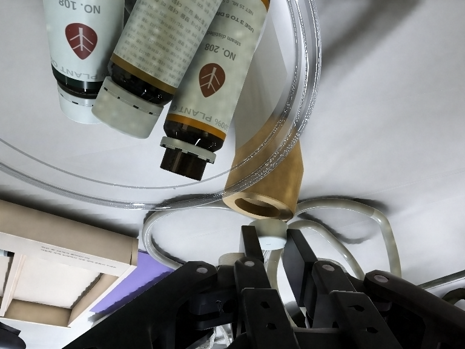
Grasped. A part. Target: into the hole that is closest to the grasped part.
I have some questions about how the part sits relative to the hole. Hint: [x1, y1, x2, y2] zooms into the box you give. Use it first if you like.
[210, 160, 350, 300]
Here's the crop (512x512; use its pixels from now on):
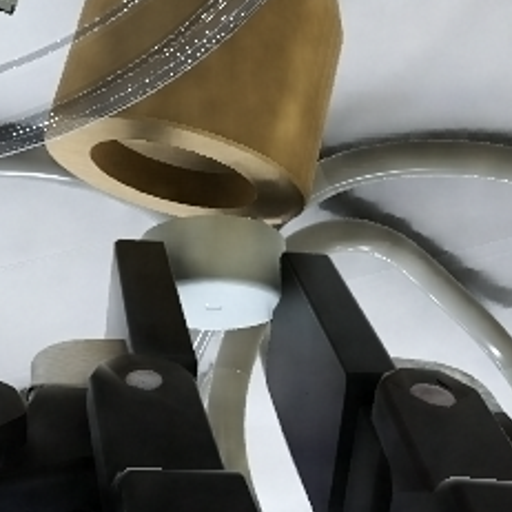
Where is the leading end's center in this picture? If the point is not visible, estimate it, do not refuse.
[211, 243]
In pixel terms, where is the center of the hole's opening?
[172, 175]
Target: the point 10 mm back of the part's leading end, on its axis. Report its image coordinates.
[213, 307]
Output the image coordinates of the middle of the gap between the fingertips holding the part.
[213, 310]
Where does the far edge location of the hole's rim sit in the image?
[167, 200]
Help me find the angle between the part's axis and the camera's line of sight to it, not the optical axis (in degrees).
68 degrees
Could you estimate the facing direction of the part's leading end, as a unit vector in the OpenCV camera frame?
[0.03, -0.85, 0.52]
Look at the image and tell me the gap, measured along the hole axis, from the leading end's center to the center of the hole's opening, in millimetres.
7.5 mm
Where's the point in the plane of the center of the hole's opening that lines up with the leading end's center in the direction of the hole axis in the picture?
[223, 197]
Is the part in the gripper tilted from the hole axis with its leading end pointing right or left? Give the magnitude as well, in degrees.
Left, 14 degrees
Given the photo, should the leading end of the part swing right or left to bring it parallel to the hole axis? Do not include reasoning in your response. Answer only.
Right
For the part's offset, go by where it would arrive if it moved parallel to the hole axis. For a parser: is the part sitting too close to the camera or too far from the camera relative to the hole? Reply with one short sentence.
It is too far from the camera.
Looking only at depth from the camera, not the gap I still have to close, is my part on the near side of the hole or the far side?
It's on the far side.
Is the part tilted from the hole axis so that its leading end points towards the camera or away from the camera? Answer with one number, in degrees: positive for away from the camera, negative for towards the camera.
8
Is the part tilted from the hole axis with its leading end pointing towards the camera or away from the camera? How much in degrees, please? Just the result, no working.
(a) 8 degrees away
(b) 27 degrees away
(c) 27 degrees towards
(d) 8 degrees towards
a
